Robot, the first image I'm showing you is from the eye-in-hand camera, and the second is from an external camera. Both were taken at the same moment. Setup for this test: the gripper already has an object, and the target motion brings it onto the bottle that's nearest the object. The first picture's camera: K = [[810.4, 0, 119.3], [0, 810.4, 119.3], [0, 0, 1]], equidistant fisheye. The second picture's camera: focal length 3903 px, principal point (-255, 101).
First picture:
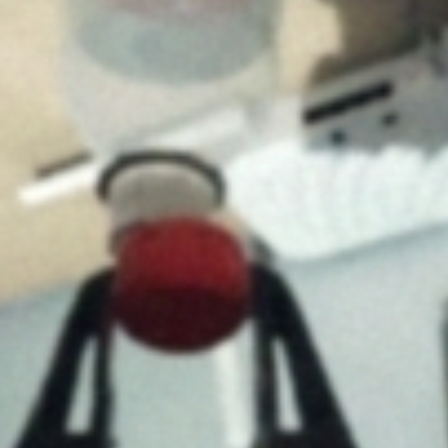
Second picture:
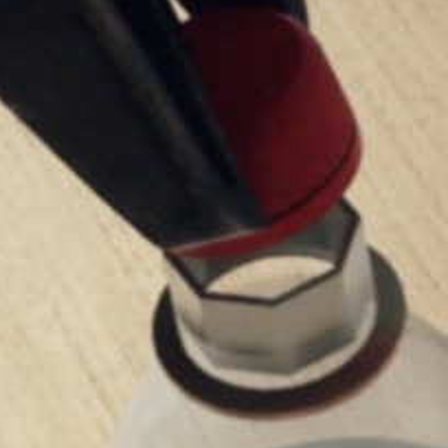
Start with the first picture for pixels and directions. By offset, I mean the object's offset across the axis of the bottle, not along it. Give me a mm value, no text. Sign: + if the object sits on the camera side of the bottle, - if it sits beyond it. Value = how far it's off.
2.1
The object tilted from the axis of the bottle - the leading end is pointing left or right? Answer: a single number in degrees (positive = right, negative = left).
-3
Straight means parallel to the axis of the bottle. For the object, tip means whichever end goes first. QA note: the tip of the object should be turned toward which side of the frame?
Right
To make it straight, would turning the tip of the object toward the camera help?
Yes
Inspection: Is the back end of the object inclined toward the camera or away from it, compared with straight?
The back end is inclined 12° toward the camera.
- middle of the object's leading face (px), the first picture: (181, 263)
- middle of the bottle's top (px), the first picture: (158, 247)
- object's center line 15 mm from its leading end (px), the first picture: (182, 314)
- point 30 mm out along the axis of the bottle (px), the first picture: (150, 364)
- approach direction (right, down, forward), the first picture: [0.08, -0.78, 0.62]
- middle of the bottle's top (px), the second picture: (261, 234)
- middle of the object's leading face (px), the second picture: (247, 174)
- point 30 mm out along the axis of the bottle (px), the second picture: (226, 67)
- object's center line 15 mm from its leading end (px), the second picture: (208, 88)
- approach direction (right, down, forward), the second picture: [0.23, 0.71, 0.67]
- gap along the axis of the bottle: 0.51 cm
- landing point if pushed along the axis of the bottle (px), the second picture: (253, 202)
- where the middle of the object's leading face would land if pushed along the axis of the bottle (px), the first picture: (181, 243)
